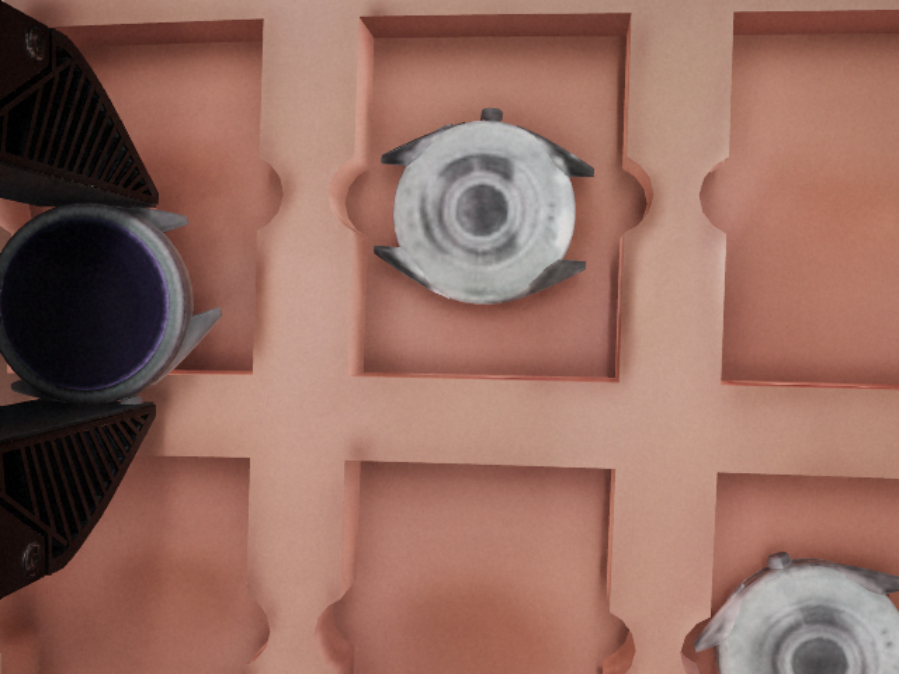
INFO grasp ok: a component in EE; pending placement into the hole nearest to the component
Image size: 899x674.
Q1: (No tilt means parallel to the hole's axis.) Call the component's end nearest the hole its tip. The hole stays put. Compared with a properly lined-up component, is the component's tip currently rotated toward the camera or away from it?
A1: The tip is rotated 4.5° away from the camera.

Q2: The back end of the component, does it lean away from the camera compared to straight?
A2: No

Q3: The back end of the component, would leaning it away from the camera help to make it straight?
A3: Yes

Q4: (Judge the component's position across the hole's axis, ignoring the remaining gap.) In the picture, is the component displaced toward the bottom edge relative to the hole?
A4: Yes
